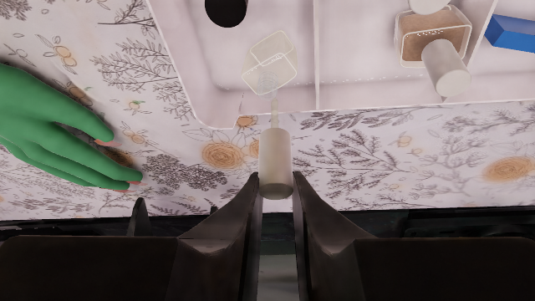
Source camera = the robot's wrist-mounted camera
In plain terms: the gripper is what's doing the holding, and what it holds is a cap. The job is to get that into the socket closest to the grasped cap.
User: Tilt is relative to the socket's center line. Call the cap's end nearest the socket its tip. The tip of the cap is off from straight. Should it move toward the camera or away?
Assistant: away
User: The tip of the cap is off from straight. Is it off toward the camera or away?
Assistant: toward
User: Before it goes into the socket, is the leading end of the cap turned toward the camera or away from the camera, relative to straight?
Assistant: toward
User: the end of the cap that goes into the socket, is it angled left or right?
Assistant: left
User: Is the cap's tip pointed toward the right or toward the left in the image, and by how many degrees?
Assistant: Toward the left, 4°
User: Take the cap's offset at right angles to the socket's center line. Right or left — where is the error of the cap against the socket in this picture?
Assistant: Right
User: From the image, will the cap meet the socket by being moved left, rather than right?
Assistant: Yes
